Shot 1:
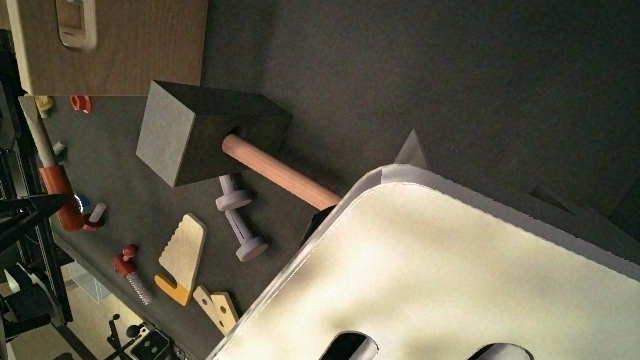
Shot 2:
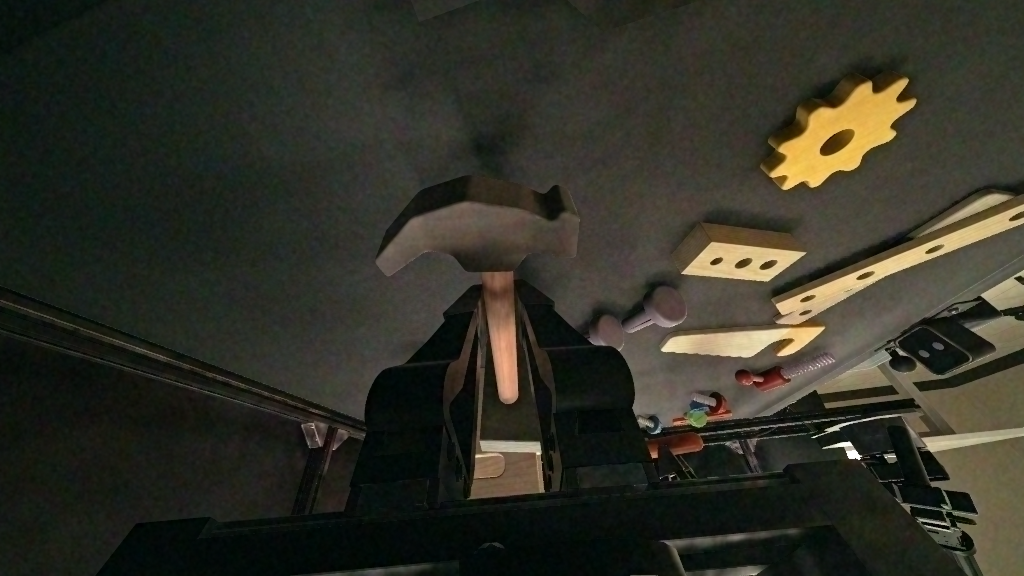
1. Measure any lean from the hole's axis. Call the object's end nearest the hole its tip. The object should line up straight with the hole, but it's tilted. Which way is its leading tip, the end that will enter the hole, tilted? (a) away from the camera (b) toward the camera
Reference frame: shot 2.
b
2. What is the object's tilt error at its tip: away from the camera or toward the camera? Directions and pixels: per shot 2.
The tip is off by 6° toward the camera.
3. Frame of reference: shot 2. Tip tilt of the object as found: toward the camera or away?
As found, the tip is tilted 6° toward the camera.
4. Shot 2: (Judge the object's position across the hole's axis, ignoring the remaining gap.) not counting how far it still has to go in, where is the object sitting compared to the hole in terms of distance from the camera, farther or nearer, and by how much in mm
nearer, 9 mm
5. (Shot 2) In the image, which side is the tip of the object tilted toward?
Right
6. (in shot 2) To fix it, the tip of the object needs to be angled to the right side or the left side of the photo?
It needs to be angled to the left side.
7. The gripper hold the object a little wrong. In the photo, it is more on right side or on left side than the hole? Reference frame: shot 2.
Right side
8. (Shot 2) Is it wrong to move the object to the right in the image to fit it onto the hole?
Yes
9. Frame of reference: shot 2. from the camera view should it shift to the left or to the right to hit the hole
to the left
